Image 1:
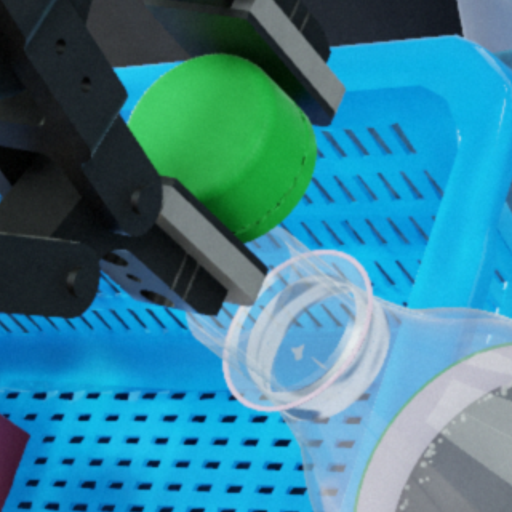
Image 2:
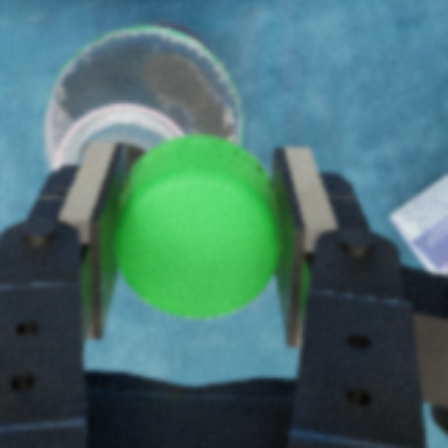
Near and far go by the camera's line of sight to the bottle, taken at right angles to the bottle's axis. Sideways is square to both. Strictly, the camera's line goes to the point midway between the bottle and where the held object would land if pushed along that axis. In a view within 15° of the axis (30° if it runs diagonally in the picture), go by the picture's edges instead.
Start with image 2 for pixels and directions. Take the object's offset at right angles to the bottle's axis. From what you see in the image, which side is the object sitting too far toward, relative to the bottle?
The right
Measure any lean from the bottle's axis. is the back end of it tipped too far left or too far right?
left
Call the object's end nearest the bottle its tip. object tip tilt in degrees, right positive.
2
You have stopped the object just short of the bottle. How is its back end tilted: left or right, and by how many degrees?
Left, 2°
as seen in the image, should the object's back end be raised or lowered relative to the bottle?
it should be raised.
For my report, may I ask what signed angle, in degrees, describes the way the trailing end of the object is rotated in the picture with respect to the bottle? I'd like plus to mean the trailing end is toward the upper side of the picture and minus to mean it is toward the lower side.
-11°
